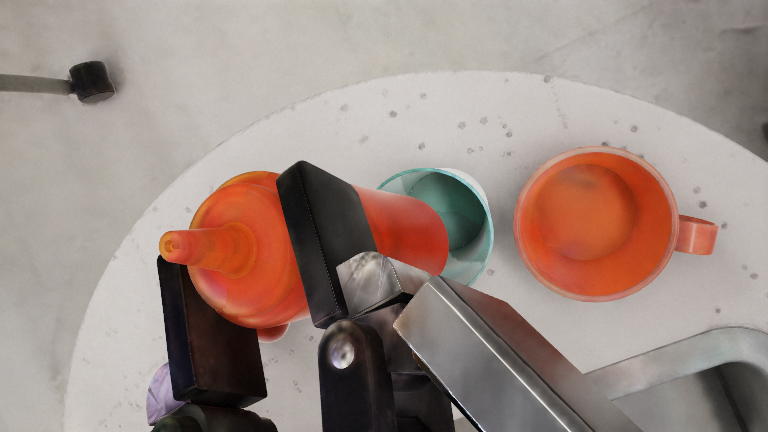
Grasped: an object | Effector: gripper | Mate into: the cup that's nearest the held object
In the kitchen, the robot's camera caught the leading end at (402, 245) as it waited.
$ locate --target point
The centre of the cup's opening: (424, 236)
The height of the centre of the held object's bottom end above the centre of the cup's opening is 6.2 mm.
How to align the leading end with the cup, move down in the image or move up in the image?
up
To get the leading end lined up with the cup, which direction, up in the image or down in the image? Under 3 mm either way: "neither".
neither
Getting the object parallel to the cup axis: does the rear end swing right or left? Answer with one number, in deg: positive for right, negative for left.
9.1
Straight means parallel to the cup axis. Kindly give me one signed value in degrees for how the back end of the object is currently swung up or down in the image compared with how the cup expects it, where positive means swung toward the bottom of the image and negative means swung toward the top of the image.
-5.9°
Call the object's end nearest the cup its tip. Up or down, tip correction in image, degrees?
Up 5.9°
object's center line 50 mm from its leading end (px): (339, 257)
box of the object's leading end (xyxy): [356, 195, 449, 294]
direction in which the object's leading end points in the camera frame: [0.36, -0.02, 0.93]
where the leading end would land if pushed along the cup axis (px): (405, 242)
